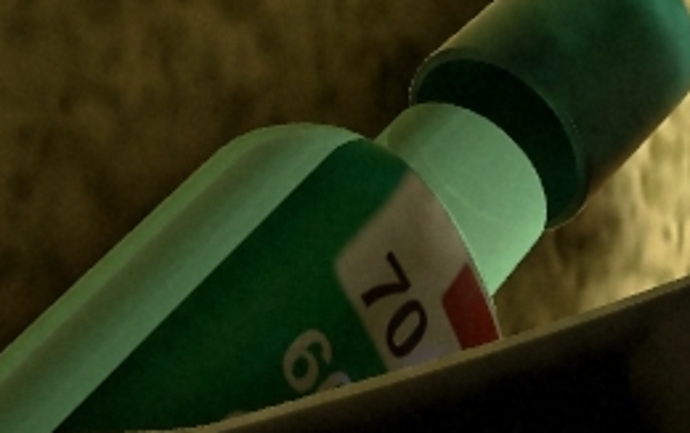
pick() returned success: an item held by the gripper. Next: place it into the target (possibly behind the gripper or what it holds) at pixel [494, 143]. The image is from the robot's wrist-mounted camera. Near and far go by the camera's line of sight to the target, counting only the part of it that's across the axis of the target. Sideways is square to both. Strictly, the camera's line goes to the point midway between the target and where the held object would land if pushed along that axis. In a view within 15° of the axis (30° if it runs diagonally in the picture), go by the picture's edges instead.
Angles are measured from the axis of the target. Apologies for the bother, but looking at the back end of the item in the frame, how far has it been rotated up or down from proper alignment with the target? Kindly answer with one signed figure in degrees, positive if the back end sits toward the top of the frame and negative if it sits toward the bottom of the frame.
-3°

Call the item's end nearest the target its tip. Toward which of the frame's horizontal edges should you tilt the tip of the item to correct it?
Toward the bottom edge

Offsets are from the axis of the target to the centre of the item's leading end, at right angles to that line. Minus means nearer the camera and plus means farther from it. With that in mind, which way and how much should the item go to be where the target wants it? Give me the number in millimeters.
-2 mm

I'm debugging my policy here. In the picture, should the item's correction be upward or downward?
Upward

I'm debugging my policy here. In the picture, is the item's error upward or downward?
Downward

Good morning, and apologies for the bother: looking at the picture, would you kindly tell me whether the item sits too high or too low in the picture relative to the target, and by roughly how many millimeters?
Too low, by 1 mm
